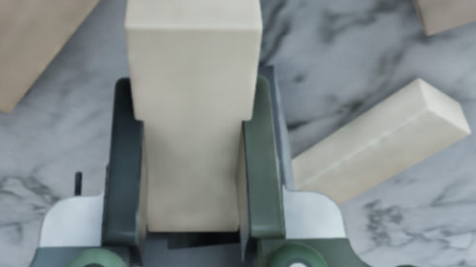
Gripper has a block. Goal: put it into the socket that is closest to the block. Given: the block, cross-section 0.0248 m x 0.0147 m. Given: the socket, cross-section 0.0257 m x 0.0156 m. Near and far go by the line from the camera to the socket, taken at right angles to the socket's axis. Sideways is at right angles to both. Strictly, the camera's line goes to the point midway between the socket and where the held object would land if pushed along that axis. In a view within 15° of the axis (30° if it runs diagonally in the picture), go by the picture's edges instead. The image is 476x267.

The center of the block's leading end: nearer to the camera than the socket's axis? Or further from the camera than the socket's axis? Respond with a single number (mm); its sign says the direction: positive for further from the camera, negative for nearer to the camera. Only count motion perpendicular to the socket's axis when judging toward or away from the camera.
2

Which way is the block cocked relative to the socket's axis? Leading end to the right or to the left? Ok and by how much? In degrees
left, 13 degrees

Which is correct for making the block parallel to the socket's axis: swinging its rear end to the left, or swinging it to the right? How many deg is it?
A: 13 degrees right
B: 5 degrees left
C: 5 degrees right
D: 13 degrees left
D

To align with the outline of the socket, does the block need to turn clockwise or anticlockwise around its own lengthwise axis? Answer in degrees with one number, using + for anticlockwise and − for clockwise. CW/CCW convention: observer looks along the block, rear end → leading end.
-1

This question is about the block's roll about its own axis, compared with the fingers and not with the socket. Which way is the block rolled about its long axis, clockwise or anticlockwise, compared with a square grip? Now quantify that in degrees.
clockwise, 1 degree

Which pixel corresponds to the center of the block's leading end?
[192, 208]

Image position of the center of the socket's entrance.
[211, 220]

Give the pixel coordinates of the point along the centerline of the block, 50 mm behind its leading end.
[193, 91]

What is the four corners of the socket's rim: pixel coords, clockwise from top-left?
[169, 200], [253, 191], [256, 241], [167, 250]

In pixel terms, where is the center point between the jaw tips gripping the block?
[192, 96]

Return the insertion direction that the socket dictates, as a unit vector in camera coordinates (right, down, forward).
[0.22, 0.66, 0.71]

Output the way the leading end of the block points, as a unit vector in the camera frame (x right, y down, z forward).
[-0.02, 0.70, 0.72]

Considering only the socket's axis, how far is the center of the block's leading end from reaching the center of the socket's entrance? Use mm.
7 mm

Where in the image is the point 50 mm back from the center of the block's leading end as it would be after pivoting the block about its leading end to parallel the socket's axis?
[137, 99]

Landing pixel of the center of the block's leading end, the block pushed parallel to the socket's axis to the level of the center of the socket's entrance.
[198, 220]

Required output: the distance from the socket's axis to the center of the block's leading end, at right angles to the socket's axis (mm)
4 mm

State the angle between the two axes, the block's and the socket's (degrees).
14 degrees
